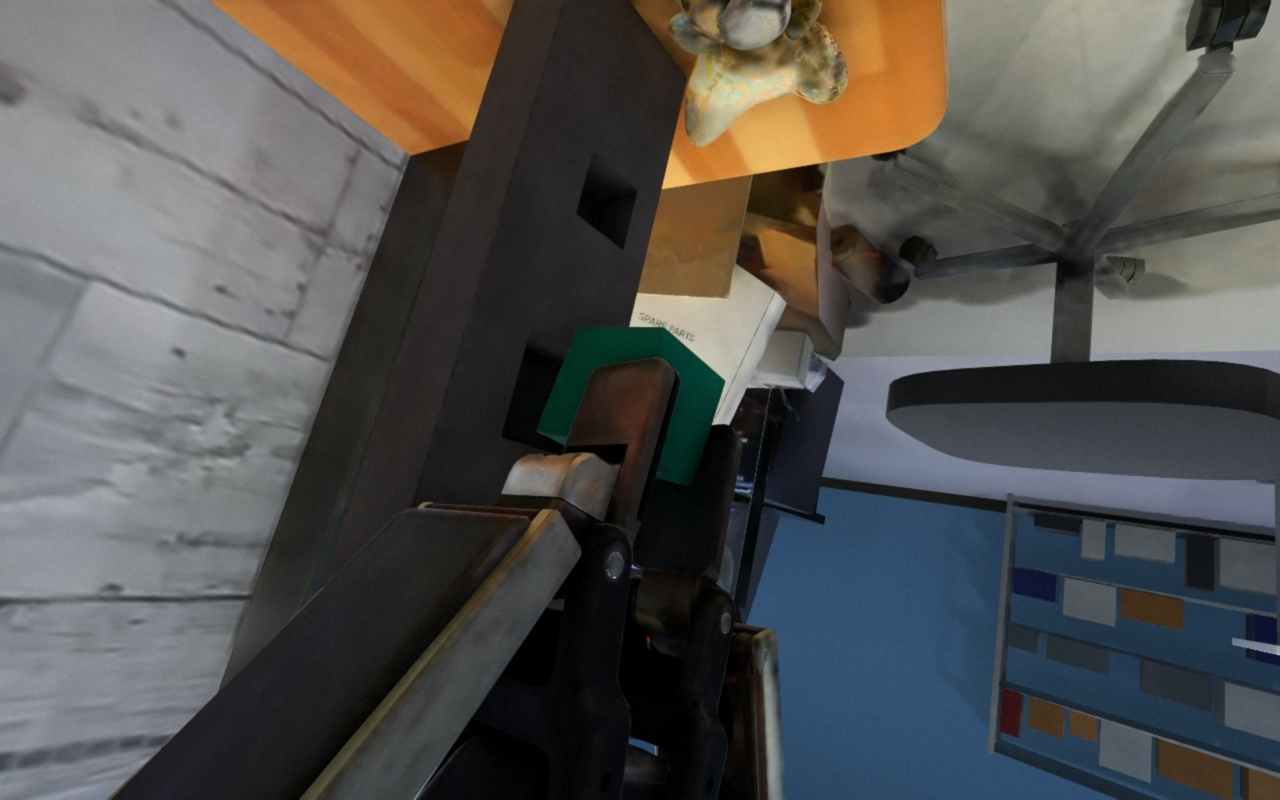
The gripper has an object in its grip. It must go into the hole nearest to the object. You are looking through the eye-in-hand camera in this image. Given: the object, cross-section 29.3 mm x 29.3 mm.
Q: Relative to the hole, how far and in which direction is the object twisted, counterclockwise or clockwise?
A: It's twisted 6° clockwise.
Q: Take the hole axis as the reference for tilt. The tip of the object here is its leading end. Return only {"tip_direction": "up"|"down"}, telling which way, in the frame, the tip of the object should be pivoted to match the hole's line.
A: {"tip_direction": "down"}
